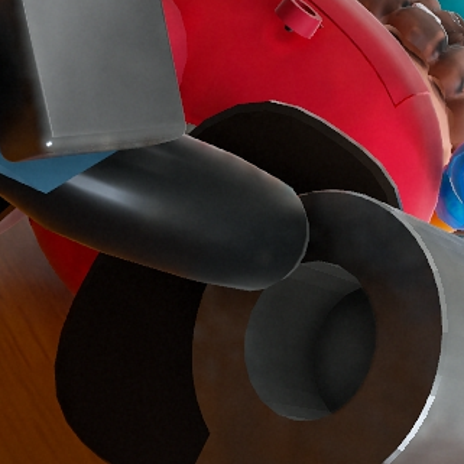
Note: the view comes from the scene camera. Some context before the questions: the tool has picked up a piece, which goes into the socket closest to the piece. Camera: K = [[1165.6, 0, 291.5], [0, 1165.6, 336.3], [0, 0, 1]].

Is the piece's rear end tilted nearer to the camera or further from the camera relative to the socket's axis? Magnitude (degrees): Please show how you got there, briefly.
Leading end at (275, 240)
30 mm back along its center line: (115, 182)
If it were straight, that would be at (109, 182)
The difference has a component of 6.2 px nearer to the camera
At about 6.43 px/mm, that's 6.2 / 6.43 = 1.0 mm
Its rear end leans asin(1.0 / 30) = 2° that way, so its leading end points further from the camera
Final answer: 2 degrees nearer
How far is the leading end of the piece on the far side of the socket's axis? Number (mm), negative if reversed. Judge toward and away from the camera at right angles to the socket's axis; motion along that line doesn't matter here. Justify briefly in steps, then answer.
Leading end at (275, 240), socket at (307, 340)
Gap along the axis ≈ 1.5 mm
Pushed straight in, it lands at (283, 242)
Its miss has a component of 51.4 px further from the camera
Scale that way ≈ 6.25 px/mm
Offset = 51.4 / 6.25 = 8.2 mm
Final answer: 8.2
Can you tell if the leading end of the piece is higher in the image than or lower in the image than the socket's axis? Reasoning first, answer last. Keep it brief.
Leading end at (275, 240), socket at (307, 340)
Gap along the axis ≈ 1.5 mm
Pushed straight in, it lands at (283, 242)
Its miss has a component of 86.4 px toward the top of the picture
Scale that way ≈ 7.88 px/mm
Offset = 86.4 / 7.88 = 11.0 mm
Final answer: Higher
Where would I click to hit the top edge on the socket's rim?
(330, 262)
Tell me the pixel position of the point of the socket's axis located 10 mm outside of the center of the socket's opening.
(259, 328)
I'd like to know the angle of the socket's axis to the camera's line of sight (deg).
36
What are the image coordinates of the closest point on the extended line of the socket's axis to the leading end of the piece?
(300, 338)
